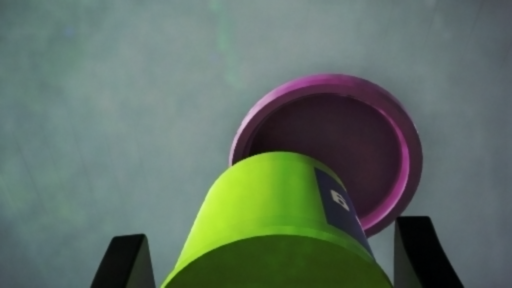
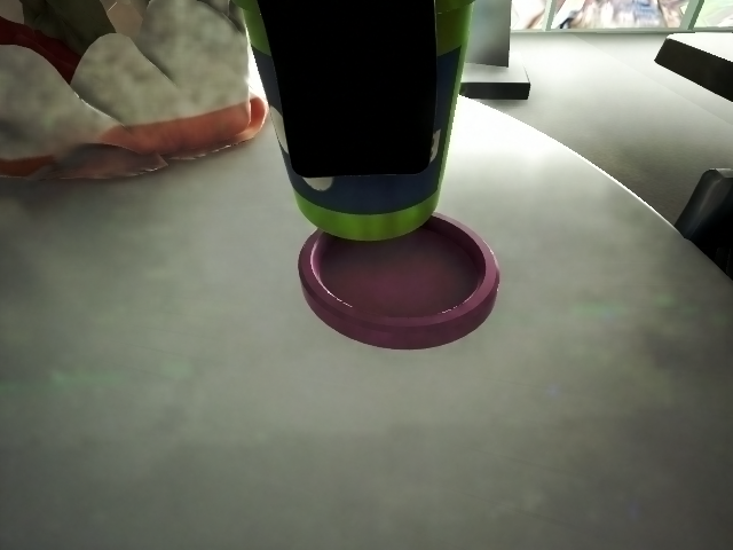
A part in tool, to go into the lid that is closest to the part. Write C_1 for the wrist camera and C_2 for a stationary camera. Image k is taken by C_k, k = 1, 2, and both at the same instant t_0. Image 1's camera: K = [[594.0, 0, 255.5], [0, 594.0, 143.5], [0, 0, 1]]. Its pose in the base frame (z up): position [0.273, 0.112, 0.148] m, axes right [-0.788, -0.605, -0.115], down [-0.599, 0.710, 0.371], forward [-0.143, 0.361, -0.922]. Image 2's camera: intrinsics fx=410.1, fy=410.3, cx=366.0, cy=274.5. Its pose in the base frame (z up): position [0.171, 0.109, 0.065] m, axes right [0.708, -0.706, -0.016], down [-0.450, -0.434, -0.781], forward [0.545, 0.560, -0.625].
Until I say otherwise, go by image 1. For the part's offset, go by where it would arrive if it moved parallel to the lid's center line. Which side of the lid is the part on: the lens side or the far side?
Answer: the far side
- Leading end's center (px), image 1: [275, 214]
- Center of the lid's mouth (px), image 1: [323, 169]
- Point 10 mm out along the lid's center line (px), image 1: [322, 186]
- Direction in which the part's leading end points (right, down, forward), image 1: [0.01, -0.37, 0.93]
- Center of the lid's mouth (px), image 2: [397, 254]
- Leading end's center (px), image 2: [366, 195]
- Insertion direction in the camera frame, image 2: [0.02, 0.78, 0.62]
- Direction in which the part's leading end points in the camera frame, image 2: [0.03, 0.71, 0.70]
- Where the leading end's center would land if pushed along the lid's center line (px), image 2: [367, 227]
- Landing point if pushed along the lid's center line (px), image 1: [278, 197]
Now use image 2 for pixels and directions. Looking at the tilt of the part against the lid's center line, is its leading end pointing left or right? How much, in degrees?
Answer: 0°
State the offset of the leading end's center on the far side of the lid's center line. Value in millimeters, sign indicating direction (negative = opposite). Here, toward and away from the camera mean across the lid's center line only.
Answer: 12.3
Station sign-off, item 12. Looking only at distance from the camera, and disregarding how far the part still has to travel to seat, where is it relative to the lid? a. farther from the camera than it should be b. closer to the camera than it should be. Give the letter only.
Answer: a
